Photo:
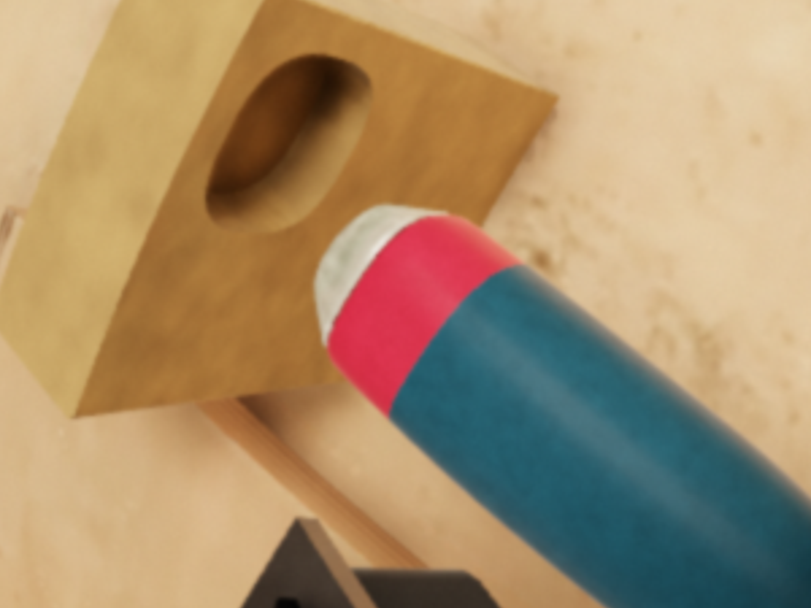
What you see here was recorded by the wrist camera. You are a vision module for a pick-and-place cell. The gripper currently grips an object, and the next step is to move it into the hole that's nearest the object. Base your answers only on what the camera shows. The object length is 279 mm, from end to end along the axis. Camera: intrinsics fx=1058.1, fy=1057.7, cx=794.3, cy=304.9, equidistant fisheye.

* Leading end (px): (350, 245)
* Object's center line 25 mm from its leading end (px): (461, 344)
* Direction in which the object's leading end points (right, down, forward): [-0.78, -0.62, 0.02]
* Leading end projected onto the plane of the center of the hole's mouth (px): (273, 179)

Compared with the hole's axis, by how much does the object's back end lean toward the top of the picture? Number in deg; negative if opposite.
-2

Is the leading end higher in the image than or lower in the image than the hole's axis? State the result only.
Lower

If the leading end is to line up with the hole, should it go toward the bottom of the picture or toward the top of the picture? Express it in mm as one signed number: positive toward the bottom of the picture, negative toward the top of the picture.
-6.2

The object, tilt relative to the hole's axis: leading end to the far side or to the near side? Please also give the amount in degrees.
Near side, 9°
